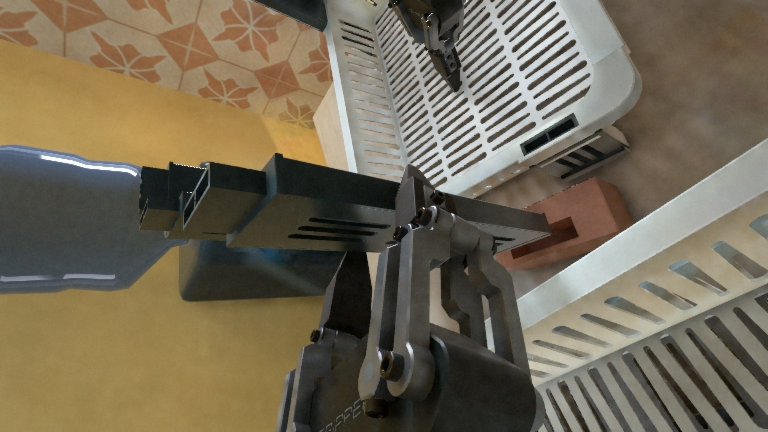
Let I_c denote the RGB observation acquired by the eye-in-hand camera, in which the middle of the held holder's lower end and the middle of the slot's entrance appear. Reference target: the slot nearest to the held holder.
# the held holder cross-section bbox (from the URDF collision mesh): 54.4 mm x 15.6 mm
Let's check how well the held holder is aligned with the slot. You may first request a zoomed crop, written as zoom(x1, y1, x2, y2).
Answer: zoom(360, 100, 680, 420)
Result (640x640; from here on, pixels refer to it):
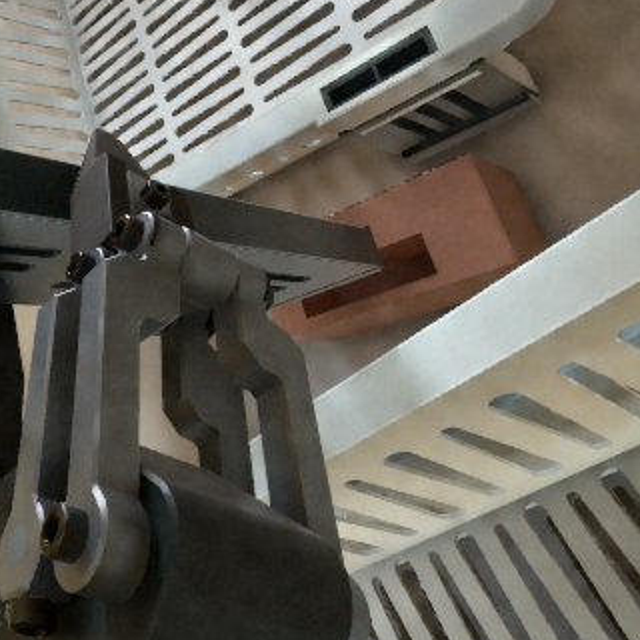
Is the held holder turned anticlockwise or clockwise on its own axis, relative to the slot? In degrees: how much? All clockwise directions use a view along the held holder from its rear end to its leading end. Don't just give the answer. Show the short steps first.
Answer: Across its leading end, its midline runs from x=328, y=265 to x=335, y=287
Matched to the slot, that would run from x=328, y=265 to x=335, y=287
So it's rolled about 0°
Answer: 0°
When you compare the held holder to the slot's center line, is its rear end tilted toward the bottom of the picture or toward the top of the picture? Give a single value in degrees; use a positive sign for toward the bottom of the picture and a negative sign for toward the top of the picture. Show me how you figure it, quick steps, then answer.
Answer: Leading end at x=332, y=276
50 mm back along its center line: x=258, y=267
If it were straight, that would be at x=257, y=266
The difference has a component of 0.8 px toward the bottom of the picture
At about 2.91 px/mm, that's 0.8 / 2.91 = 0.3 mm
Its rear end leans asin(0.3 / 50) = 0° that way
Answer: 0
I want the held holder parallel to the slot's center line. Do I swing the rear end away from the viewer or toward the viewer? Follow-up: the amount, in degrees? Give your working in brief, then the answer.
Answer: Leading end at x=332, y=276
50 mm back along its center line: x=258, y=267
If it were straight, that would be at x=257, y=266
The difference has a component of 1.9 px toward the viewer
At about 2.52 px/mm, that's 1.9 / 2.52 = 0.8 mm
Its rear end leans asin(0.8 / 50) = 1° that way, so its leading end points away from the viewer
Answer: 1° away
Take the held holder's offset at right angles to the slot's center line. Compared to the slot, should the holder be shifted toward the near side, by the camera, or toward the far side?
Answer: Toward the near side, 2.9 mm.
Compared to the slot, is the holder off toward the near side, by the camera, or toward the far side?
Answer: Toward the far side, 2.9 mm.
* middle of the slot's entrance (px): x=360, y=278
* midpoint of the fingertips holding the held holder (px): x=42, y=206
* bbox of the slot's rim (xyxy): [294, 232, 437, 318]
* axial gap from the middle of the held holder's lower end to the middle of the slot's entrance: 16.6 mm
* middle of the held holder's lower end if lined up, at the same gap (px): x=339, y=275
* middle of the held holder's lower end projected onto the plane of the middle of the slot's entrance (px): x=353, y=278
